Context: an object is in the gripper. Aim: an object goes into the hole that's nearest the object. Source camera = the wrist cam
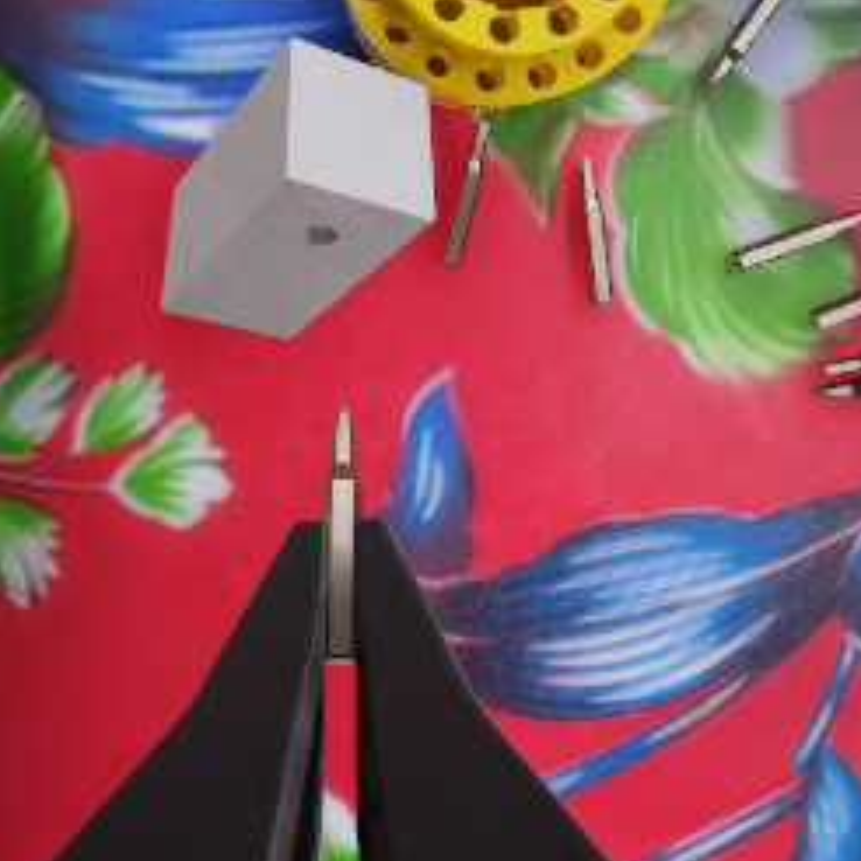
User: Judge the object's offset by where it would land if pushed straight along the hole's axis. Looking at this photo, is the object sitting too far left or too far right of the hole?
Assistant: It's sitting too far right.

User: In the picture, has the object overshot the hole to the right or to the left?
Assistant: It has overshot to the right.
